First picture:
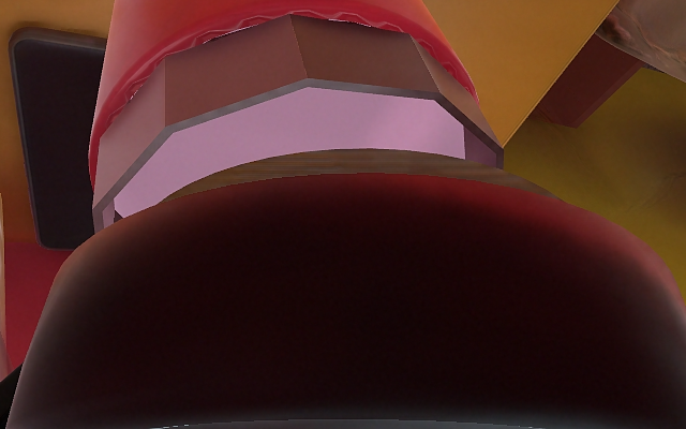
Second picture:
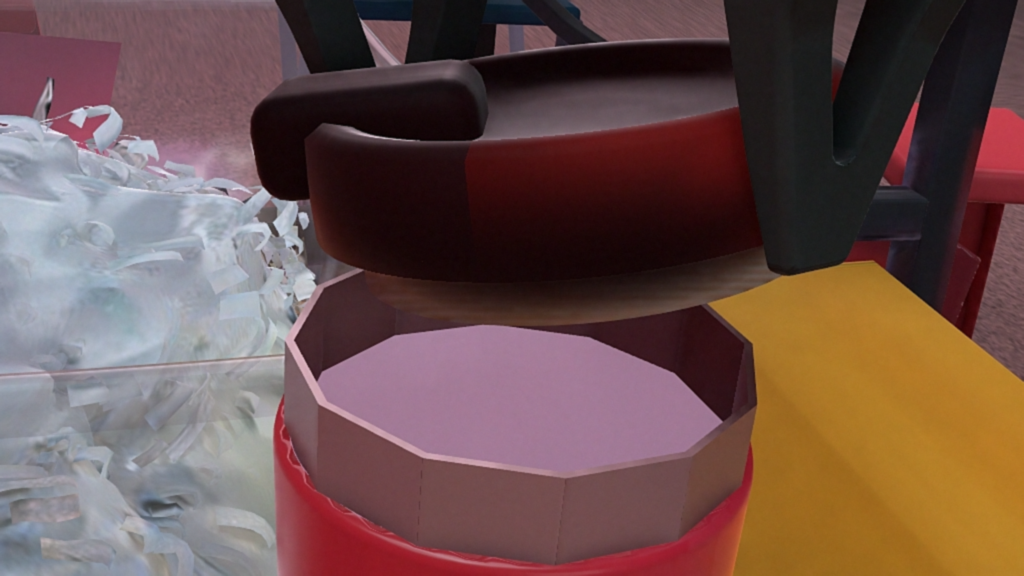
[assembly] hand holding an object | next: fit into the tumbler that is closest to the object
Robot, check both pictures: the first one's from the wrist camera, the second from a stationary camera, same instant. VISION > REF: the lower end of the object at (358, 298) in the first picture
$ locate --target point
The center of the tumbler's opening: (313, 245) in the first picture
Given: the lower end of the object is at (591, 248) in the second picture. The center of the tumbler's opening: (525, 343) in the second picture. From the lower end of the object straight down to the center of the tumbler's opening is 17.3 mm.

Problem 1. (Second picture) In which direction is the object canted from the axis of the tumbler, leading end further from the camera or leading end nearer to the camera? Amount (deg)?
Nearer, 8°
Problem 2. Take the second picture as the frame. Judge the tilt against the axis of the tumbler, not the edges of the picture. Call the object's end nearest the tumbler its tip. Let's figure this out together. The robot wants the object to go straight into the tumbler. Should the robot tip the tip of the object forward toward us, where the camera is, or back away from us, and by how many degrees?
Back away from us, 8 degrees.
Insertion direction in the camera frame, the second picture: [-0.09, 0.89, 0.45]
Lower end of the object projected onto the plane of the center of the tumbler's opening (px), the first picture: (335, 216)
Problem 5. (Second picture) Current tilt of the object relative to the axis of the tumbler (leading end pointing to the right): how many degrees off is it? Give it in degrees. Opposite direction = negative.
12
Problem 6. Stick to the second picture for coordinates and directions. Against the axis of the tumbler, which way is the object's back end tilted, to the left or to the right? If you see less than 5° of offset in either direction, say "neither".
Left
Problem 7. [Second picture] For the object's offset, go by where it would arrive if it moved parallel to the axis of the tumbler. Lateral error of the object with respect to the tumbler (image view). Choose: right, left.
Right
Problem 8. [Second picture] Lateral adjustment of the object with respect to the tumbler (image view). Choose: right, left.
Left
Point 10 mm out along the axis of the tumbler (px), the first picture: (323, 290)
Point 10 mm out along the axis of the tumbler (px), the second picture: (530, 289)
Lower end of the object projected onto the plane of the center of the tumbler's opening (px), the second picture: (579, 342)
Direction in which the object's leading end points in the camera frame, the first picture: [0.02, -0.83, 0.56]
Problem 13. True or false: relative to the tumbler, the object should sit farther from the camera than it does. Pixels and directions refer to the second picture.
False
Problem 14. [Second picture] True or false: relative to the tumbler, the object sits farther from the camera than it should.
True
